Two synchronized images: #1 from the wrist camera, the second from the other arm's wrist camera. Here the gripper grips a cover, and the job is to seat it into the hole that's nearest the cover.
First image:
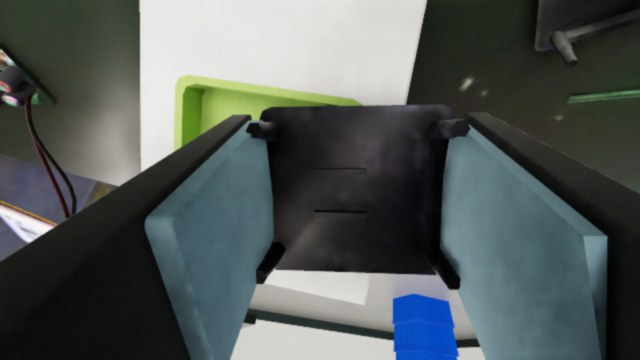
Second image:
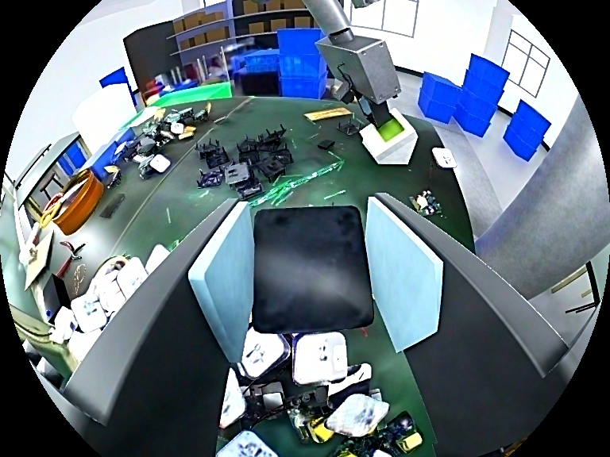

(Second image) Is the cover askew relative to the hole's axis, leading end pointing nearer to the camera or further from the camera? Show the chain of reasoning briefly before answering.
If it were straight, the cover would be seen about 46° from end-on
It's seen about 48° from end-on
Its rear end leans 48 - 46 = 2° further from the camera, so its leading end points nearer to the camera
Final answer: nearer
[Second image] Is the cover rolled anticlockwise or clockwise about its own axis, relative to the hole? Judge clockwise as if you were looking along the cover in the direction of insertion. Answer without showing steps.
anticlockwise
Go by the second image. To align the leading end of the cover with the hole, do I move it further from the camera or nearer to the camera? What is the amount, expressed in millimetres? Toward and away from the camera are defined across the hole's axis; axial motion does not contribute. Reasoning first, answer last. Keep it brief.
The second image: leading end at (379, 117), hole at (389, 127)
The first image: leading end at (353, 190), hole at (259, 173)
Let g be the gap along the axis, d the offset away from the second image's camera, and s the offset to the right in the second image
s ≈ -4.5 mm
In the second image it looks 27.1 mm out along the axis: 0.67 g + 0.74 d + 0.01 s = 27.1
In the first image it looks -16.8 mm out along the axis: 0.39 g - 0.68 d + 0.62 s = -16.8
Solving: g = 10.9 mm, d = 26.8 mm
Final answer: 26.8 mm nearer
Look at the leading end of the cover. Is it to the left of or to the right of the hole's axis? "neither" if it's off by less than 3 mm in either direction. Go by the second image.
left
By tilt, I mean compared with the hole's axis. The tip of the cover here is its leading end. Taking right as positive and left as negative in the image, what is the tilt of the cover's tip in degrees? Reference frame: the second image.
6°
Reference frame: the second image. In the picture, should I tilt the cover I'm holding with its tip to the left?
Yes
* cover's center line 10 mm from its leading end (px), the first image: (353, 198)
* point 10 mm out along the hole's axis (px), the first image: (246, 180)
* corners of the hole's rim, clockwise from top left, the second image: (374, 126), (392, 114), (405, 129), (385, 142)
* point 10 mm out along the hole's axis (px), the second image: (387, 124)
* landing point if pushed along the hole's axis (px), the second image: (381, 120)
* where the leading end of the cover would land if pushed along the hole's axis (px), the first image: (354, 180)
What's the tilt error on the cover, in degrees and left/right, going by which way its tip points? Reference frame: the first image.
3° left
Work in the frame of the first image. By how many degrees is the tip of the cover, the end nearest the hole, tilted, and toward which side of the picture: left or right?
3° to the left
